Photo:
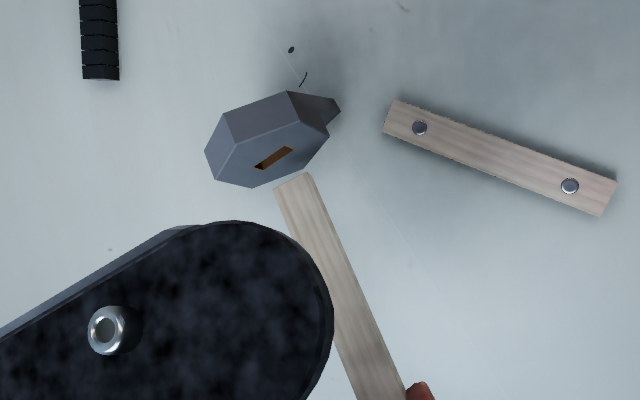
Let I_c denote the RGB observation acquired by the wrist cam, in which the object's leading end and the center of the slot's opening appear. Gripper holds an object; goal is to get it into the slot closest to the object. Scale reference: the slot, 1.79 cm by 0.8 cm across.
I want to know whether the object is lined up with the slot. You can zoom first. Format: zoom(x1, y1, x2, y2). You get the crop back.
zoom(220, 100, 430, 310)
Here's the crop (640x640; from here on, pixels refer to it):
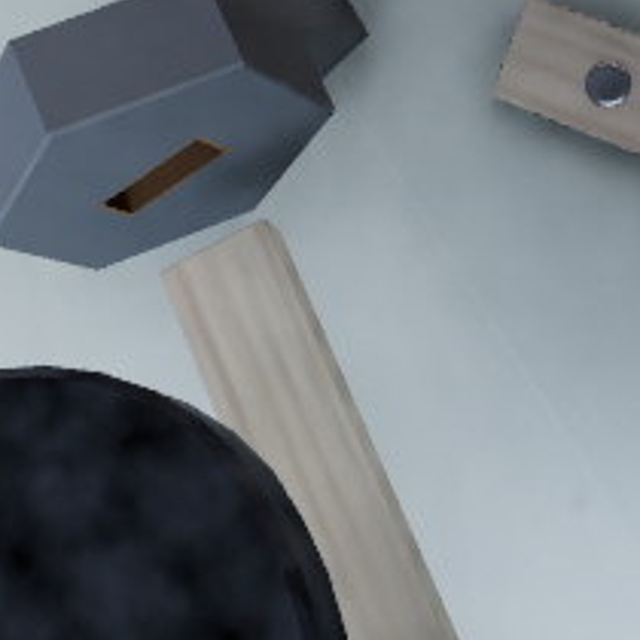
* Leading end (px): [219, 250]
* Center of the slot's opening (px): [163, 177]
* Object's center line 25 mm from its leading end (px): [285, 407]
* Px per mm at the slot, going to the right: 6.9
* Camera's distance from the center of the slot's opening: 22.4 cm
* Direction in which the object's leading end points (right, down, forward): [-0.38, -0.87, 0.32]

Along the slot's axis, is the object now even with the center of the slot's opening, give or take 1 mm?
No
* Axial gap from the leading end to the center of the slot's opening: 15 mm
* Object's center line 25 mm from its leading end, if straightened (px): [287, 406]
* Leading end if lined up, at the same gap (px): [200, 264]
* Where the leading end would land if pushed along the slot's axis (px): [181, 163]

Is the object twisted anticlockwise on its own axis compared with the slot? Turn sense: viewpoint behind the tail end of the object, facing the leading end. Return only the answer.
No

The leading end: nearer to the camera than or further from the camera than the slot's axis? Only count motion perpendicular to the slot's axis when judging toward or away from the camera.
Nearer

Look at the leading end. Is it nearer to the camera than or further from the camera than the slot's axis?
Nearer

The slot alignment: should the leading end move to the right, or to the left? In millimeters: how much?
3 mm left

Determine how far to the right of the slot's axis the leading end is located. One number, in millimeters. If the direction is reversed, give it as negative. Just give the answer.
3

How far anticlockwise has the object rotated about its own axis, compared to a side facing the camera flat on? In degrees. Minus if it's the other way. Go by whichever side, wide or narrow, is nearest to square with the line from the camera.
13.0
